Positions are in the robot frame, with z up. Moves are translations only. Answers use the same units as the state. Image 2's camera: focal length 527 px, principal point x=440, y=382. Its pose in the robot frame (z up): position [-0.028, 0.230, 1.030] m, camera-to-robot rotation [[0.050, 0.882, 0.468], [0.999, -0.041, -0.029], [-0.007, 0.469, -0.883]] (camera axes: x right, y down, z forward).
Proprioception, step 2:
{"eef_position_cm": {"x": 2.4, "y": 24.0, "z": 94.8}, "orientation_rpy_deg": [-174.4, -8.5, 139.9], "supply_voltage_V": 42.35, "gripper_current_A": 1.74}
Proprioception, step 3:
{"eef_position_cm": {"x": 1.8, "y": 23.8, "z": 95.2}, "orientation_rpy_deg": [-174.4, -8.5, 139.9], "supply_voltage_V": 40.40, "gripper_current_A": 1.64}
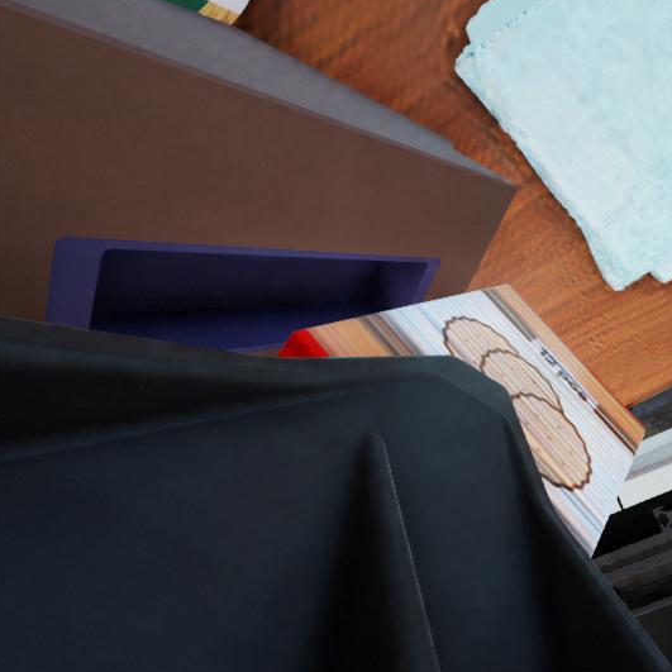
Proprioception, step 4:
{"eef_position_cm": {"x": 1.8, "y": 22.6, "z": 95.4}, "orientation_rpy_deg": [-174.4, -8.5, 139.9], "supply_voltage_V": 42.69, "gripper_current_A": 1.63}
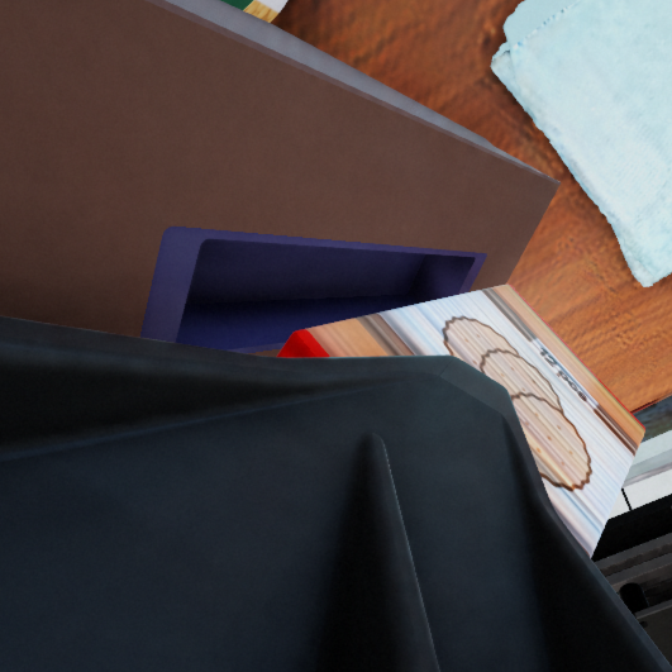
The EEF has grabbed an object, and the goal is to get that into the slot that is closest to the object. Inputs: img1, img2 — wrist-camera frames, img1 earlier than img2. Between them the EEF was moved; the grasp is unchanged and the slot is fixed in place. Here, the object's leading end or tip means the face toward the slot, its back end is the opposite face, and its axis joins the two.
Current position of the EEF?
{"x": 1.8, "y": 22.6, "z": 95.4}
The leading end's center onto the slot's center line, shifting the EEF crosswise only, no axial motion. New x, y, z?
{"x": 1.8, "y": 22.6, "z": 95.4}
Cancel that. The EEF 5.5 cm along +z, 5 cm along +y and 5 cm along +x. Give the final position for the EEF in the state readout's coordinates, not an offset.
{"x": 6.8, "y": 27.6, "z": 100.9}
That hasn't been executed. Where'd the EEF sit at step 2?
{"x": 2.4, "y": 24.0, "z": 94.8}
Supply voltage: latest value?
42.69 V
